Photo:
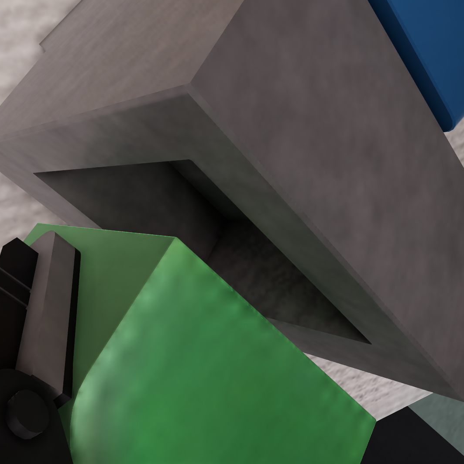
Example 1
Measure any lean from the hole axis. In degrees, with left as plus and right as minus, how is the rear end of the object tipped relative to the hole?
+3°

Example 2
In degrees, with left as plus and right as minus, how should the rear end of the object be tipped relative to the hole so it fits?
-3°

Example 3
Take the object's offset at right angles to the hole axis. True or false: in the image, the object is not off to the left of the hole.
True
